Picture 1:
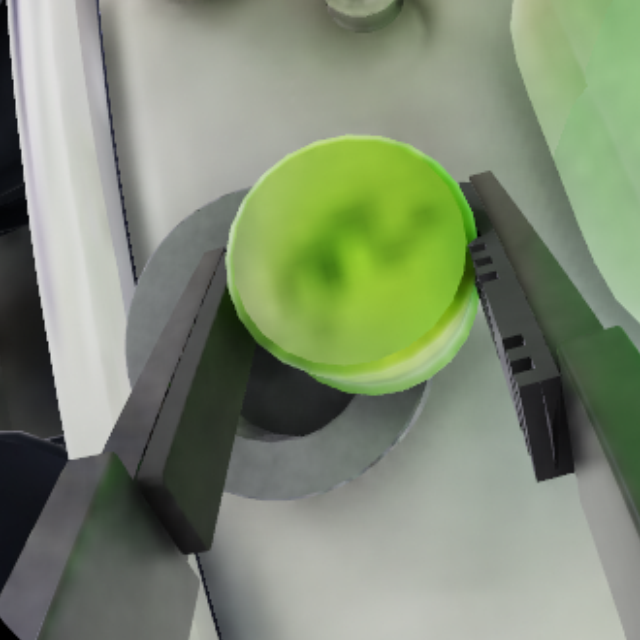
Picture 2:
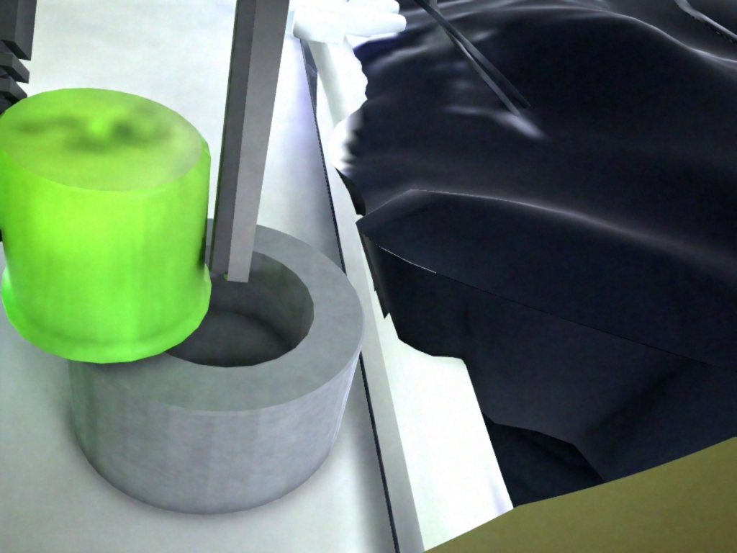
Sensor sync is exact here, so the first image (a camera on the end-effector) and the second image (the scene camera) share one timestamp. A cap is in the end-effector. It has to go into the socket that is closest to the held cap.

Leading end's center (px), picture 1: (373, 289)
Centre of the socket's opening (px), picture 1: (268, 339)
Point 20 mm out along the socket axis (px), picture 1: (235, 329)
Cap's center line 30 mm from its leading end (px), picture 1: (334, 244)
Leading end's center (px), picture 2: (111, 291)
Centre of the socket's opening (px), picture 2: (222, 300)
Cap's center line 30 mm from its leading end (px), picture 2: (113, 159)
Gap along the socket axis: 3.5 mm
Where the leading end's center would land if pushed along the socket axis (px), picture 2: (111, 304)
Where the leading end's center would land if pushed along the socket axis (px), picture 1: (375, 292)
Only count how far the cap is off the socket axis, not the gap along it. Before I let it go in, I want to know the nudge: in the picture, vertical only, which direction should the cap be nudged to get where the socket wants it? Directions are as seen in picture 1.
Down
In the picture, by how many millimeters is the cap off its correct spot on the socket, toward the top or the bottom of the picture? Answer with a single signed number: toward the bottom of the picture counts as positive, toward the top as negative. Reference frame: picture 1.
-8.3 mm
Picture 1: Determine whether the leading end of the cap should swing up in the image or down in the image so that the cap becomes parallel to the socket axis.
Up
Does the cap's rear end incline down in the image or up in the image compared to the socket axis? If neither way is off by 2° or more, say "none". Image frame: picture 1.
Up
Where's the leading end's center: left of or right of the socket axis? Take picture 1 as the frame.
Right
